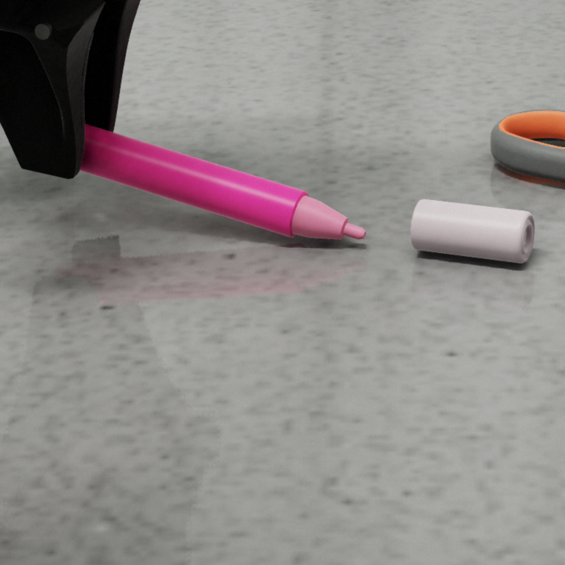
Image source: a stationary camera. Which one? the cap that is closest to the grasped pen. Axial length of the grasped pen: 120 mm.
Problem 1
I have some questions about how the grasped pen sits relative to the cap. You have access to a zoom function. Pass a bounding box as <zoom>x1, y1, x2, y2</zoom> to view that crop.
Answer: <zoom>270, 150, 450, 330</zoom>
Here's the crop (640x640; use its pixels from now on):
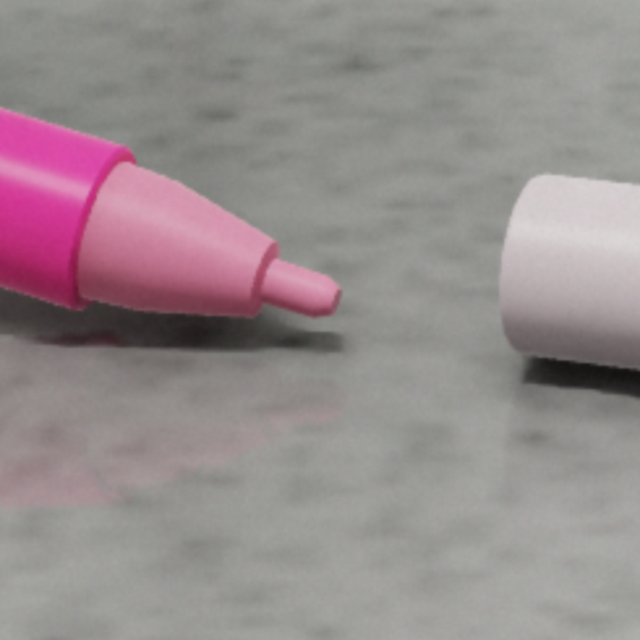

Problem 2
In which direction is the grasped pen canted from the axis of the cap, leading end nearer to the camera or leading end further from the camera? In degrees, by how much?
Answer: further, 7°

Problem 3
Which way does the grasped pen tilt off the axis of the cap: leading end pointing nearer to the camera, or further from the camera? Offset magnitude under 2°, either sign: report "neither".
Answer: further

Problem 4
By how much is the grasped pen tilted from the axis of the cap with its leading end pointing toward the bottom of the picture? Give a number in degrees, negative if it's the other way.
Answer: 10

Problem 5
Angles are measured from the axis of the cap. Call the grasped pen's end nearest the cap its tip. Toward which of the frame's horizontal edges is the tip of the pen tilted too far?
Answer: Toward the bottom edge

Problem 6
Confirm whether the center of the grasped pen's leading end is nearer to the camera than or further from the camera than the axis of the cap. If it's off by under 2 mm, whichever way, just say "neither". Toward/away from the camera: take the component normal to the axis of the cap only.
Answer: nearer

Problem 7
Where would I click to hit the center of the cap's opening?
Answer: (530, 264)

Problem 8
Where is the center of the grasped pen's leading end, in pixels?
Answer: (336, 301)

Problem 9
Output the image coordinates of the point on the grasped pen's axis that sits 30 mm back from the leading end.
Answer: (30, 206)

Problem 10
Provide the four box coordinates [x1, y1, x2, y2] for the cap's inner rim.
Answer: [502, 184, 558, 344]

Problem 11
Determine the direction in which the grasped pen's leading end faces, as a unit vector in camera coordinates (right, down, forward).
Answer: [0.91, 0.30, -0.27]

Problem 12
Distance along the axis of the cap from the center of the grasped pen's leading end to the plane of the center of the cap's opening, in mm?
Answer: 16.9 mm
